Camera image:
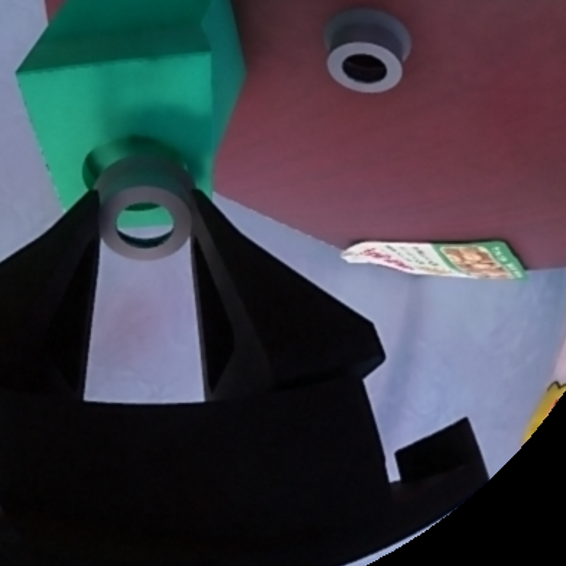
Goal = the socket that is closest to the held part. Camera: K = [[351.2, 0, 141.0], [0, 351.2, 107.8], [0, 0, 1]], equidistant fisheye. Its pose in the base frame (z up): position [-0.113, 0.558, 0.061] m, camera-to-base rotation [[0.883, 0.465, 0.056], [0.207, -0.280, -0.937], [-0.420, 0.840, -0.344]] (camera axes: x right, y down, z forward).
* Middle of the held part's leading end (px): (145, 201)
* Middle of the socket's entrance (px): (134, 176)
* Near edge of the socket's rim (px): (135, 134)
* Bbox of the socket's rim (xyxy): [82, 134, 187, 211]
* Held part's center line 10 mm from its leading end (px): (144, 217)
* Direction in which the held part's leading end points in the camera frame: [0.02, -0.31, 0.95]
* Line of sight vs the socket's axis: 44°
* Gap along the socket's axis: 8 mm
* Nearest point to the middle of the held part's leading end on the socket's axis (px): (133, 192)
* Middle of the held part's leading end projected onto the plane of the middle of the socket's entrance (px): (145, 185)
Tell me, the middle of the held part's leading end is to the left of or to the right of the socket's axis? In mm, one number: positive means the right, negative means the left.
4
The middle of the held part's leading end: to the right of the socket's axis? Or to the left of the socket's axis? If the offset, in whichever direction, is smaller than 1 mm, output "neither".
Right
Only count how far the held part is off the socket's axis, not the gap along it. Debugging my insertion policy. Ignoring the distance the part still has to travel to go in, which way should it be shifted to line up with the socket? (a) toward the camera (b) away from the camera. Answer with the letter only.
a
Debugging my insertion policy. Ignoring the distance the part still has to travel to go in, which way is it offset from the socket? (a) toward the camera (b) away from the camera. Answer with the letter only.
b
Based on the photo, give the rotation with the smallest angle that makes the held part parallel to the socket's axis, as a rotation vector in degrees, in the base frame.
[13, 3, -6]
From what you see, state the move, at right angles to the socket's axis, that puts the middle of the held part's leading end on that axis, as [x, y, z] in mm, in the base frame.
[-5.5, 2.6, -0.8]
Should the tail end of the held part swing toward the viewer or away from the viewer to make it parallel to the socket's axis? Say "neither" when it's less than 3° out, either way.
Away
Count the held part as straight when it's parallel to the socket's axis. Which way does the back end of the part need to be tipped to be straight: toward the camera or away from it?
The back end needs to be tipped away from the camera.
